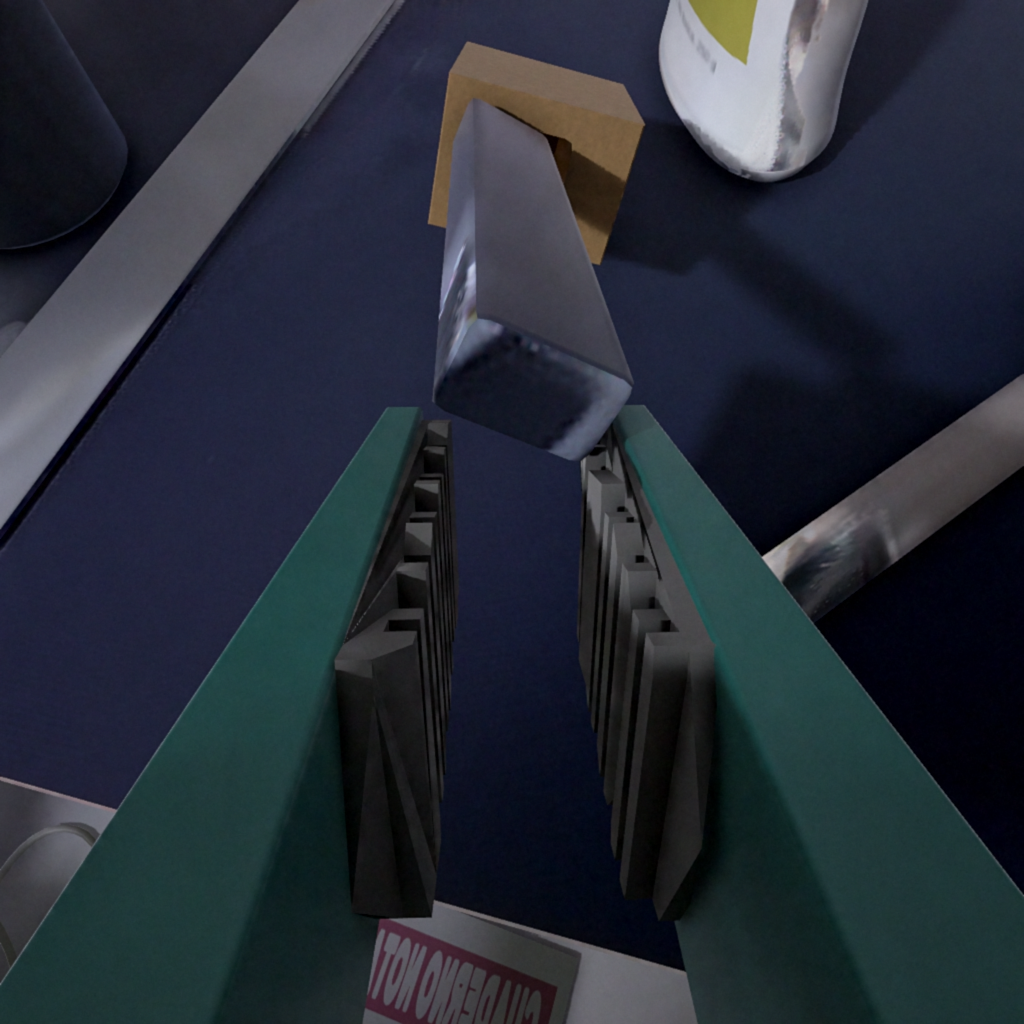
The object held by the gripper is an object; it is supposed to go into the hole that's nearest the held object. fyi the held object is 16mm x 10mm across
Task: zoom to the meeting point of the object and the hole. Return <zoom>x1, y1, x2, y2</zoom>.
<zoom>370, 40, 630, 300</zoom>
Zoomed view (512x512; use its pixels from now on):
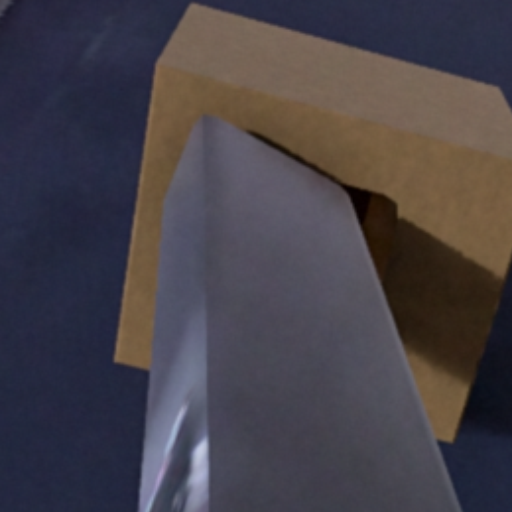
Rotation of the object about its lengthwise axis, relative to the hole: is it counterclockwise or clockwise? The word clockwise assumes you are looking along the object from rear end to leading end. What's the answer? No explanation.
clockwise
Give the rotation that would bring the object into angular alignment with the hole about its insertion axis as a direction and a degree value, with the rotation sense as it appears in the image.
anticlockwise 14 deg
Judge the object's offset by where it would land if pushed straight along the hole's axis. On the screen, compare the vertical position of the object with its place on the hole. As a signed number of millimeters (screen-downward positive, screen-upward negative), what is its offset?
-4.5 mm
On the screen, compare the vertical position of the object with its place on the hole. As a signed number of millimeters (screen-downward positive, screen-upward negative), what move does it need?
+4.5 mm
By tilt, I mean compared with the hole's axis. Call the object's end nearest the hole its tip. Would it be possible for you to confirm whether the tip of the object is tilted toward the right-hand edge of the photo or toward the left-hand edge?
It is tilted toward the left-hand edge.
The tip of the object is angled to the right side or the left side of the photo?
It is angled to the left side.
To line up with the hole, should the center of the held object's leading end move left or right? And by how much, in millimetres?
right, 3.9 mm
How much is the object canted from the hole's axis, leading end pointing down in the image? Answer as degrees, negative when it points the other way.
0
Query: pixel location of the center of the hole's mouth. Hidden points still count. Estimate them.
(296, 243)
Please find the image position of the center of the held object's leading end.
(255, 202)
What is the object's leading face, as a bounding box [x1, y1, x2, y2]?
[157, 105, 353, 292]
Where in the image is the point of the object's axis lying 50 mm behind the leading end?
(279, 382)
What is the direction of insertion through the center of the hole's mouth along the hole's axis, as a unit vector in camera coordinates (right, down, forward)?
[0.03, -0.65, 0.76]
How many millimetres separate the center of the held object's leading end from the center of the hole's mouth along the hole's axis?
Can't tell exactly from nearly end-on: about 0 to 16 mm. A look from the side would settle it.
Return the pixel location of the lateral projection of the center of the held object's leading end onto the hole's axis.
(296, 253)
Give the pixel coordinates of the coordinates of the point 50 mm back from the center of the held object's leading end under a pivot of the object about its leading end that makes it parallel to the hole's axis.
(225, 384)
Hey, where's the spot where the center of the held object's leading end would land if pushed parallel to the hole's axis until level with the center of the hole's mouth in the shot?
(256, 193)
